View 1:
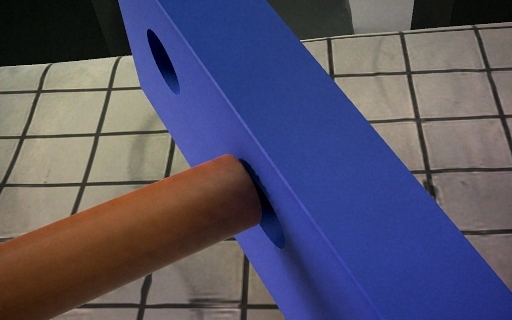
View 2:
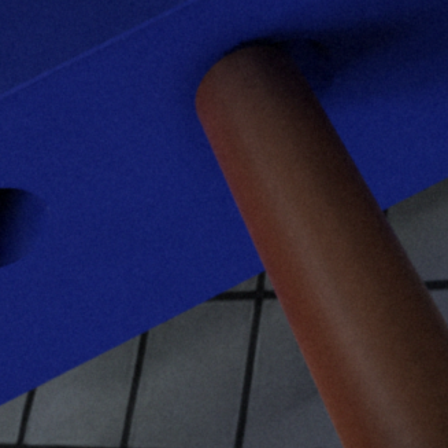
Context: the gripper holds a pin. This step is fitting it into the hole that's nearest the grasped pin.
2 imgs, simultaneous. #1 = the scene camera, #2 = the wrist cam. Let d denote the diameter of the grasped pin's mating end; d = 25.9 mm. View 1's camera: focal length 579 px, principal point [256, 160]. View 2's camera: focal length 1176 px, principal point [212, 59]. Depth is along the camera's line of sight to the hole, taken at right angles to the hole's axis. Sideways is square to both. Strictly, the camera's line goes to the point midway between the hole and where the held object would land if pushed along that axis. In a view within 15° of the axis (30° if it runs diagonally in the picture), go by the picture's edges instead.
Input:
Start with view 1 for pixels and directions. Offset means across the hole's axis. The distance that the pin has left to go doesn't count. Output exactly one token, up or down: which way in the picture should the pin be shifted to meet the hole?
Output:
down

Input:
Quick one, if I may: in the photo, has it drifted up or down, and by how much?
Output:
Up, 10.0 mm

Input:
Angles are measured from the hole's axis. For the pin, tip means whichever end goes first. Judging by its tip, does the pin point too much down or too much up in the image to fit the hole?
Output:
down

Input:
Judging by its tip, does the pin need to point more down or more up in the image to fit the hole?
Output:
up

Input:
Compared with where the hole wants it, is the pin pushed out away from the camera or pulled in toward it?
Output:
Pulled in

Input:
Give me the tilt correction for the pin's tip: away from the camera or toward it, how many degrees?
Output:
Toward the camera, 5°

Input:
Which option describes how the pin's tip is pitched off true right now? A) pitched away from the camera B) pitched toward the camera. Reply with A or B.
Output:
A

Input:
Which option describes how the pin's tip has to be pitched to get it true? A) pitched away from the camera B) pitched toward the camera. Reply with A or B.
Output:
B
